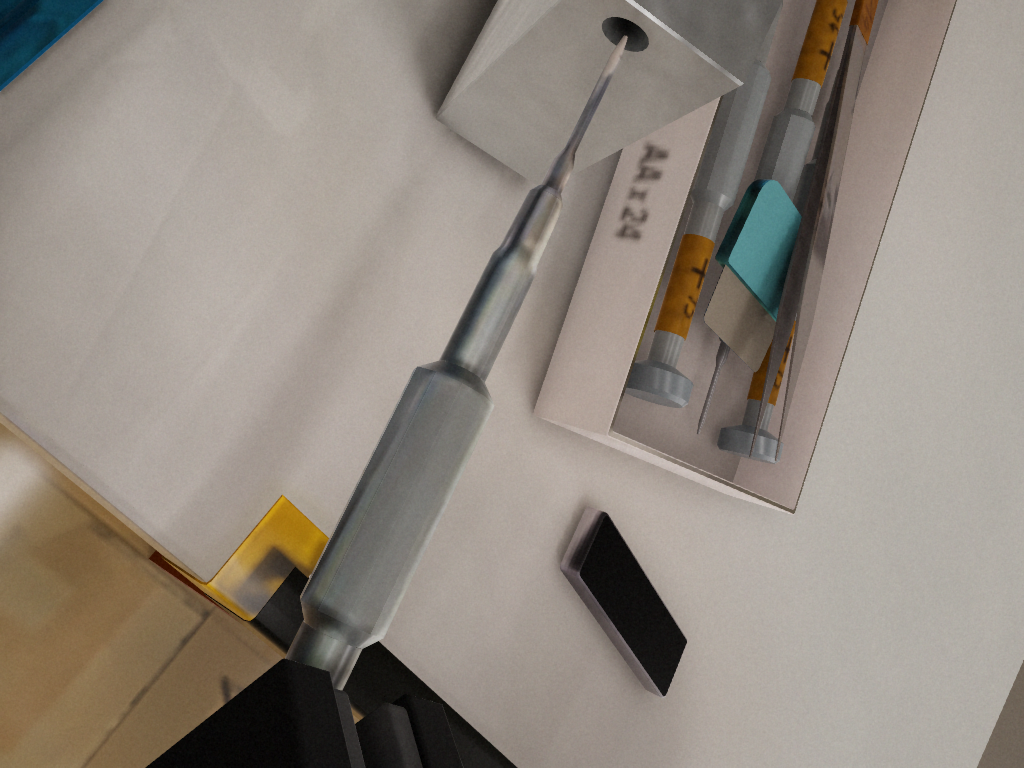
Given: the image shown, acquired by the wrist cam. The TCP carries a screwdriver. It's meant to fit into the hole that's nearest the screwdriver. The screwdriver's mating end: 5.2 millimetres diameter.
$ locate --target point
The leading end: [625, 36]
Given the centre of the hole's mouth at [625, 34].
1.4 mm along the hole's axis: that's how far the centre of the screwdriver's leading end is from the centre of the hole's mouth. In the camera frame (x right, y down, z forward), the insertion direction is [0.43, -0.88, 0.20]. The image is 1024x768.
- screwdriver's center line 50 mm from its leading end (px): [469, 355]
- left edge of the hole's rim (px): [602, 22]
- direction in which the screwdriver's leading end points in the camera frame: [0.42, -0.89, 0.20]
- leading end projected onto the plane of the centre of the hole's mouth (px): [629, 28]
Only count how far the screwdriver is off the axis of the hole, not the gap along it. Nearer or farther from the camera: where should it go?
farther
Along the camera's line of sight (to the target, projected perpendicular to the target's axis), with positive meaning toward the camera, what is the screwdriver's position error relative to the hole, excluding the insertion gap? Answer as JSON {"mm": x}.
{"mm": 1.8}
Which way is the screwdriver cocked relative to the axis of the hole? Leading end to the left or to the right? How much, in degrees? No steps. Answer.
0 degrees
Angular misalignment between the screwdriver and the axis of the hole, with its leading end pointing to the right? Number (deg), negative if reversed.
0
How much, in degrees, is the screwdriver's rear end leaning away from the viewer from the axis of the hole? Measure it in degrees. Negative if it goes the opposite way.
0
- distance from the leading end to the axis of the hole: 1.8 mm
